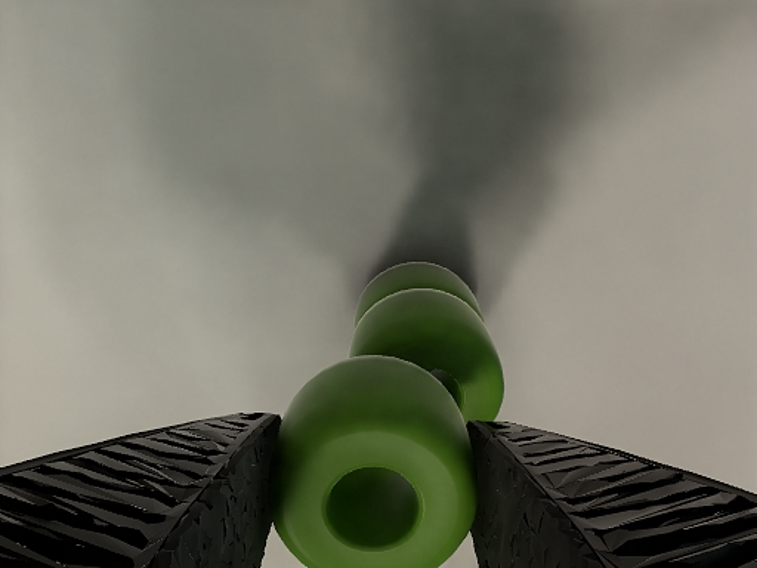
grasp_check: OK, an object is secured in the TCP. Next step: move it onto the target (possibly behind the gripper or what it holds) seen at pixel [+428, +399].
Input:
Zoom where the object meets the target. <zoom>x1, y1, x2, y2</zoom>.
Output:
<zoom>170, 158, 580, 568</zoom>
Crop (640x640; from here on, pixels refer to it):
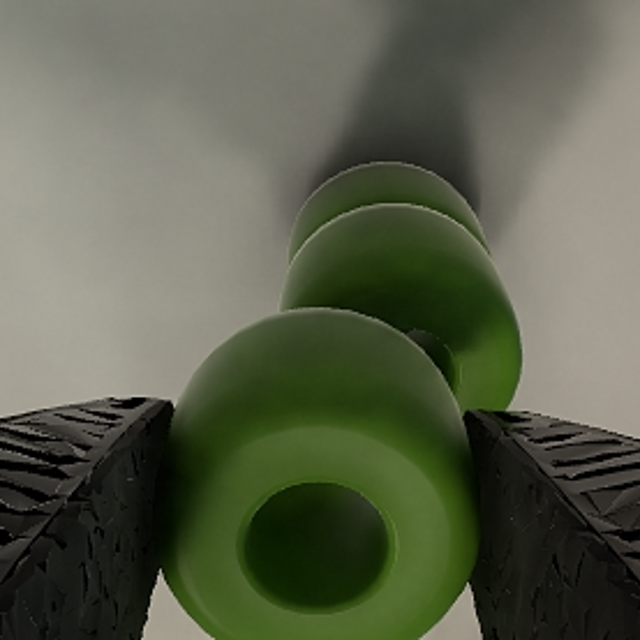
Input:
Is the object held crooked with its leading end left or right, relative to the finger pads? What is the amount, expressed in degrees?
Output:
0 deg
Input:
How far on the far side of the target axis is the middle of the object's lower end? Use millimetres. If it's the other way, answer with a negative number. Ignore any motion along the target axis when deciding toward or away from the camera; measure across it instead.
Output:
-2.7
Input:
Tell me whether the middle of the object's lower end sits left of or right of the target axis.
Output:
Left
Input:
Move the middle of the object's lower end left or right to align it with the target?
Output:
Right
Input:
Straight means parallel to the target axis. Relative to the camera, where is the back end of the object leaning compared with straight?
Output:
Toward the camera
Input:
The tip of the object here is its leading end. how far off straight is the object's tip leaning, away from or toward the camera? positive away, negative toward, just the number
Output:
+5°
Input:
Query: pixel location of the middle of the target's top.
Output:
(403, 377)
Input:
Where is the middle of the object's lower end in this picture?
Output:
(317, 426)
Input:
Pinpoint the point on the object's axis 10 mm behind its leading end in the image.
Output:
(317, 483)
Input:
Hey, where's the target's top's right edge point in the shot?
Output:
(522, 363)
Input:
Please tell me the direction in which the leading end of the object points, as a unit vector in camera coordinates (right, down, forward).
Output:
[-0.01, -0.30, 0.95]
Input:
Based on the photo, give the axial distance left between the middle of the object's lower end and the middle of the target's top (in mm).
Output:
11.1
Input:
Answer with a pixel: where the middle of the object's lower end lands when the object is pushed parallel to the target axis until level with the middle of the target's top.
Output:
(314, 365)
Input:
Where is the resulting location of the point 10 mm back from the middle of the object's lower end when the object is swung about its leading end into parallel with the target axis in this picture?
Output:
(319, 491)
